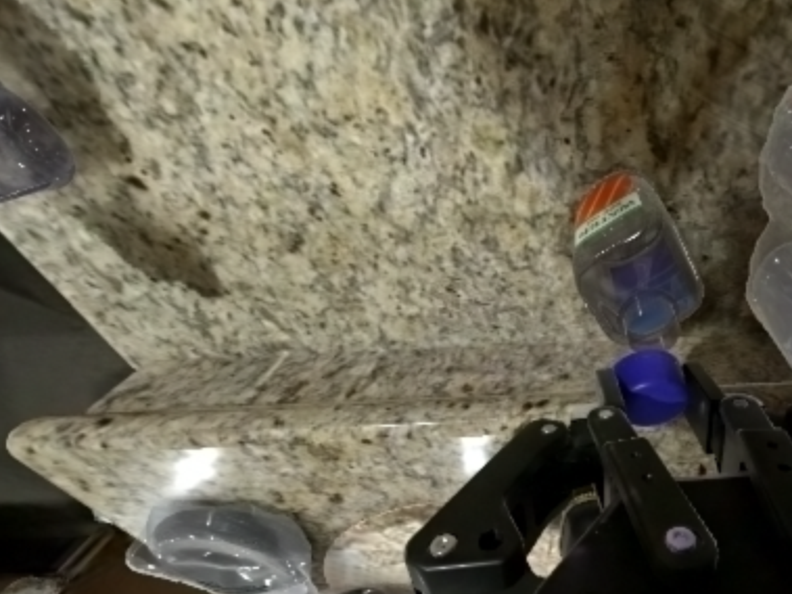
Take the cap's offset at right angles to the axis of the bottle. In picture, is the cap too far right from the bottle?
No
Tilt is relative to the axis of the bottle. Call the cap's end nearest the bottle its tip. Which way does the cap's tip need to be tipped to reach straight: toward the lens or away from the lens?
Away from the lens, by 10°.
